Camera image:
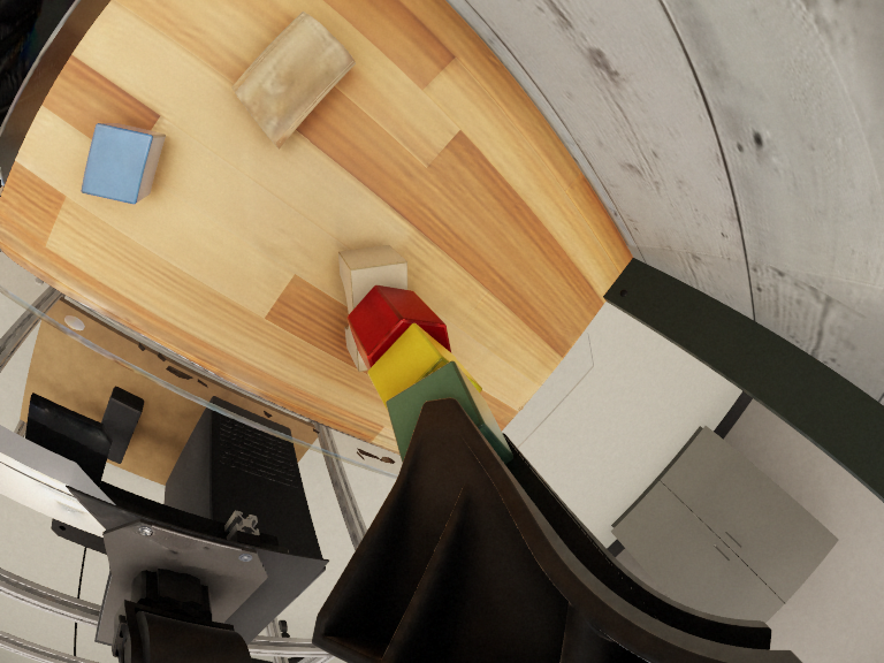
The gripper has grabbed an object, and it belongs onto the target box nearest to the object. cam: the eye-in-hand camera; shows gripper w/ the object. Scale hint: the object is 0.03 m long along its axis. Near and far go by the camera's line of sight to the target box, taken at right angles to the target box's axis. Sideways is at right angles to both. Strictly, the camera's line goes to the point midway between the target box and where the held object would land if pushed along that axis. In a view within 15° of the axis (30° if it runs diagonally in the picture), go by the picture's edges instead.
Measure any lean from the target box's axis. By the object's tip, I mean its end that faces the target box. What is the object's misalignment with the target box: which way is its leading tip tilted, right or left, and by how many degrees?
Right, 10 degrees
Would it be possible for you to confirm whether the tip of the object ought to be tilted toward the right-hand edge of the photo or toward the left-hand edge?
It ought to be tilted toward the left-hand edge.
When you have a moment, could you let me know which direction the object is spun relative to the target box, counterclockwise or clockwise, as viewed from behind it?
Clockwise
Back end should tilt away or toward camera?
toward
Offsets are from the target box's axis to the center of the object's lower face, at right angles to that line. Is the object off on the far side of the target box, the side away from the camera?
No
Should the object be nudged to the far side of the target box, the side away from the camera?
Yes
